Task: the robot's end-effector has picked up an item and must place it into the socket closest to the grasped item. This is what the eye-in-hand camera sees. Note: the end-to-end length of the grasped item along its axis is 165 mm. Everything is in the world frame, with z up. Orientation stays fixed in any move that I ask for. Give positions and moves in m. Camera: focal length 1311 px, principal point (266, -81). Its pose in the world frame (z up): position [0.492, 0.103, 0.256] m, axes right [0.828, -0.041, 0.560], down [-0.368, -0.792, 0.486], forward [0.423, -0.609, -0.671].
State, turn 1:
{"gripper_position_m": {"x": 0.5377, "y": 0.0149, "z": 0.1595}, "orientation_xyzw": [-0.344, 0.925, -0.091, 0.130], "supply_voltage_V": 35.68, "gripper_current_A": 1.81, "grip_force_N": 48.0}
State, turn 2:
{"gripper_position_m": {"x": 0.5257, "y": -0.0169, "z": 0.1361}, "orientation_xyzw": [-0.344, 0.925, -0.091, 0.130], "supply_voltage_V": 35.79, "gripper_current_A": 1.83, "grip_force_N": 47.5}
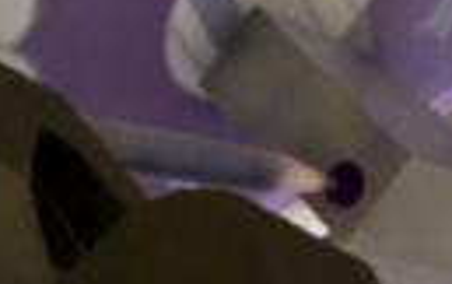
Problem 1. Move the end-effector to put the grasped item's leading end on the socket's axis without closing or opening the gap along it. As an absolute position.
{"x": 0.5259, "y": -0.0167, "z": 0.1357}
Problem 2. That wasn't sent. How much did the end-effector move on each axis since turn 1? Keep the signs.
{"x": -0.0120, "y": -0.0318, "z": -0.0234}
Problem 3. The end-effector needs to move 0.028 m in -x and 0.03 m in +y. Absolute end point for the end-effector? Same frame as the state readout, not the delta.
{"x": 0.4977, "y": 0.0131, "z": 0.1361}
